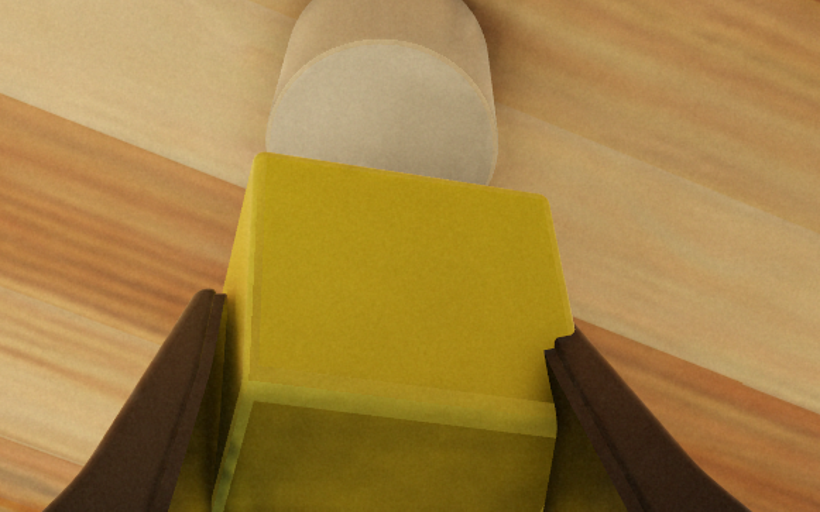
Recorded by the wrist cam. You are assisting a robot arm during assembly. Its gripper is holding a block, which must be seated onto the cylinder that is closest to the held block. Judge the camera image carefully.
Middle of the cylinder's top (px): (381, 150)
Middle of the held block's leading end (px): (370, 271)
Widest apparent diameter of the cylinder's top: 234 px
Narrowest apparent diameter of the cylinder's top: 210 px
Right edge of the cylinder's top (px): (498, 158)
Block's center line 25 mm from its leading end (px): (380, 472)
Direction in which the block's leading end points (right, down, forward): [-0.02, -0.66, 0.75]
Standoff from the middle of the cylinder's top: 29.9 mm
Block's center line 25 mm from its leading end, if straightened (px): (359, 417)
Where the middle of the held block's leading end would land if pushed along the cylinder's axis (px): (379, 150)
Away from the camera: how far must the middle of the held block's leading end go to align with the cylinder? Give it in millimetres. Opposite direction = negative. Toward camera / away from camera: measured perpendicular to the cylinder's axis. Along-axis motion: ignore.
0.0
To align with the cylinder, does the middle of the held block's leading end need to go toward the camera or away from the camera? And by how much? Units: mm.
0.0 mm
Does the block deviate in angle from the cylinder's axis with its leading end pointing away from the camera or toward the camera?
Toward
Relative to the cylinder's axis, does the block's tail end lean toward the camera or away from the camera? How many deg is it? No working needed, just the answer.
Away, 15°
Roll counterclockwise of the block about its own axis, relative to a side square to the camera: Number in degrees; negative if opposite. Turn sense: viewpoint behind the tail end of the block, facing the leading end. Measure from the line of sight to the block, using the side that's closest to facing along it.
-15
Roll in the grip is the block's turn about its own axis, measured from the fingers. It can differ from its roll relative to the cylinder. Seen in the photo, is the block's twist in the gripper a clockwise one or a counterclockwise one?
It's a clockwise twist.
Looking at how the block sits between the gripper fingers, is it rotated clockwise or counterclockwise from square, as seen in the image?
Clockwise
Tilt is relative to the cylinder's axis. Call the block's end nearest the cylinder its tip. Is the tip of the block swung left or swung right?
It's swung left.
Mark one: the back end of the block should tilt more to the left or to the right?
left
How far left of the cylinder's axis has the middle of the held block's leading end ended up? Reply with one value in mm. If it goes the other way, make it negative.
0.2
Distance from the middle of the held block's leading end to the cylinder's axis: 0.2 mm
